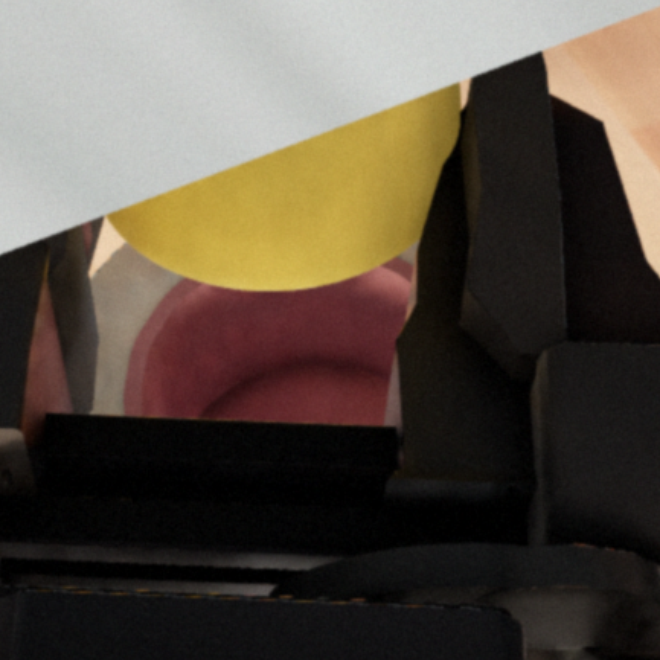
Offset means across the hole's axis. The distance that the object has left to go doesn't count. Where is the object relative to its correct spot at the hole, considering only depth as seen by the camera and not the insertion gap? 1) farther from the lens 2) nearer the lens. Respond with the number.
2
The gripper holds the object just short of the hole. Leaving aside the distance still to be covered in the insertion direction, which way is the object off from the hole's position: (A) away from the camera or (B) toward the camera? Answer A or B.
B
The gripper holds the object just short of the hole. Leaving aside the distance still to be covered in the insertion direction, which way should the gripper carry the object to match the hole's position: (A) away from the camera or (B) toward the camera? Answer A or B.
A
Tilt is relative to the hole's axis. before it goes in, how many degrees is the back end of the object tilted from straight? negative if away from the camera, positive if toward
-10°
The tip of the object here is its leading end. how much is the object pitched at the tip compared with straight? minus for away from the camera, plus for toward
+10°
